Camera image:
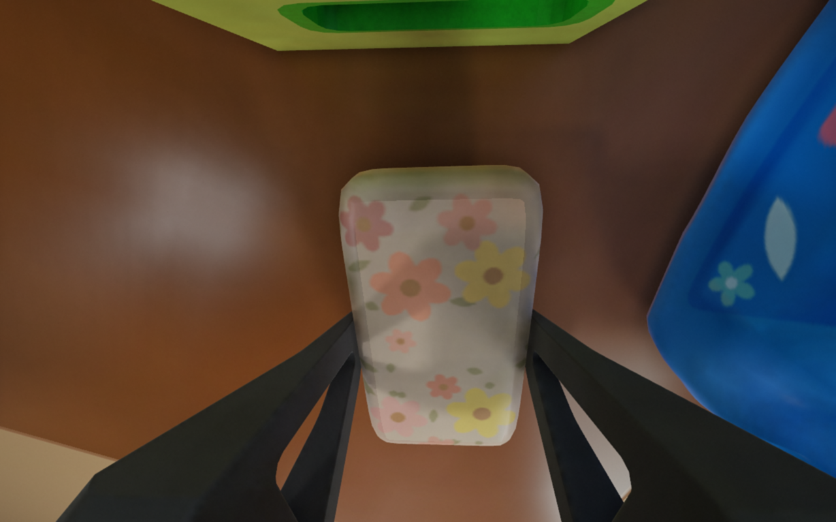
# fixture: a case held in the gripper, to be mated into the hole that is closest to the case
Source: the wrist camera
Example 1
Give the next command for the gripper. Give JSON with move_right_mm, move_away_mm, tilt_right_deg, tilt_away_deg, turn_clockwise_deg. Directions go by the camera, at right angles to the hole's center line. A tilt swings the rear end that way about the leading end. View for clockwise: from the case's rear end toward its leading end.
{"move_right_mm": 0.5, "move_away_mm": -4.9, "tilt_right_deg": -2, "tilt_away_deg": -1, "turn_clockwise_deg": -1}
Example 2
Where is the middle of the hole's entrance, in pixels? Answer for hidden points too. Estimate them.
(441, 16)
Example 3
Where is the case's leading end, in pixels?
(437, 168)
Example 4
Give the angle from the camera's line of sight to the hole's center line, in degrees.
77 degrees
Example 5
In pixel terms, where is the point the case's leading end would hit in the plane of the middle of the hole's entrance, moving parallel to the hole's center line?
(439, 22)
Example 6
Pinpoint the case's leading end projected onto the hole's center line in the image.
(438, 171)
